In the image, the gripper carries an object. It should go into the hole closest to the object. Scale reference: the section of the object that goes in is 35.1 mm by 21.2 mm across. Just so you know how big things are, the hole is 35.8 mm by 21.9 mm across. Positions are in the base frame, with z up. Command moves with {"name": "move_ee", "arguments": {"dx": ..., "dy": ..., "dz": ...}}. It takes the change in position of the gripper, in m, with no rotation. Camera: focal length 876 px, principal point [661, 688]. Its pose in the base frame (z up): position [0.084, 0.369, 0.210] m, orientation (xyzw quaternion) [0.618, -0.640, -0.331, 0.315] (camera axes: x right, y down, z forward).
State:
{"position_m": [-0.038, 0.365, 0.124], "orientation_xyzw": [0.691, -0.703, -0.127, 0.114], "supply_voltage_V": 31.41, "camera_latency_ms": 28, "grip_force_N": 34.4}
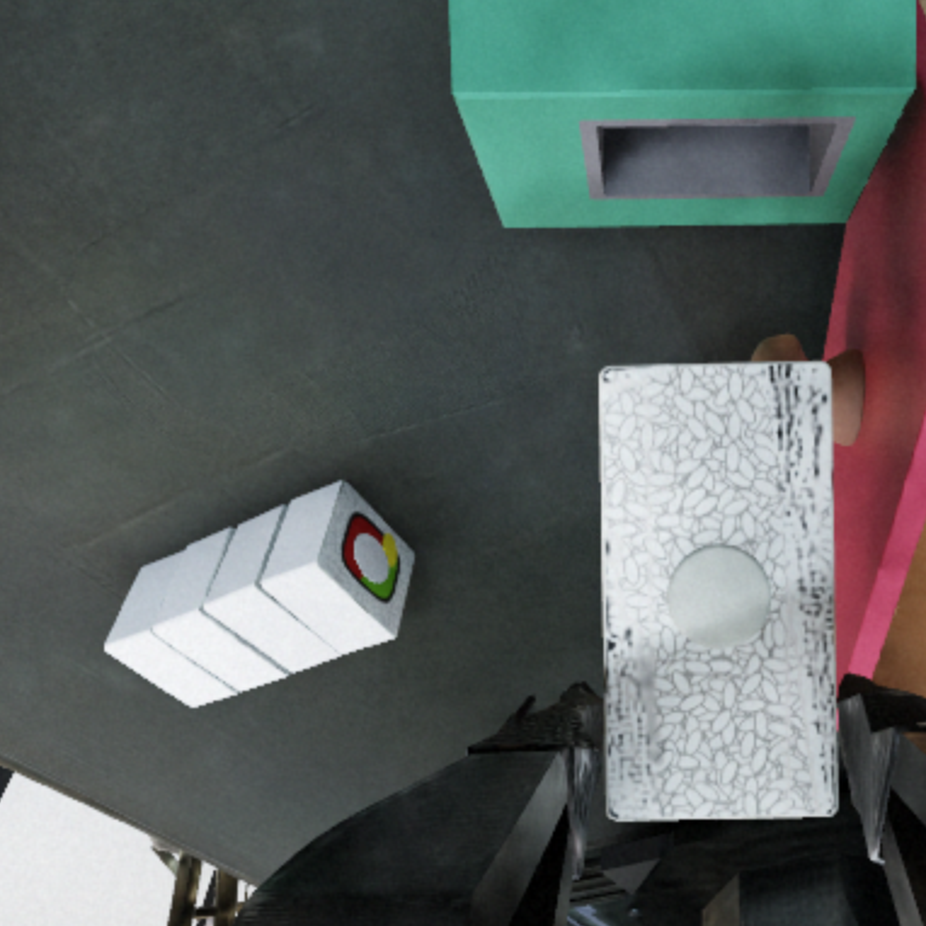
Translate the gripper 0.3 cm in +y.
{"name": "move_ee", "arguments": {"dx": 0.000, "dy": 0.003, "dz": 0.000}}
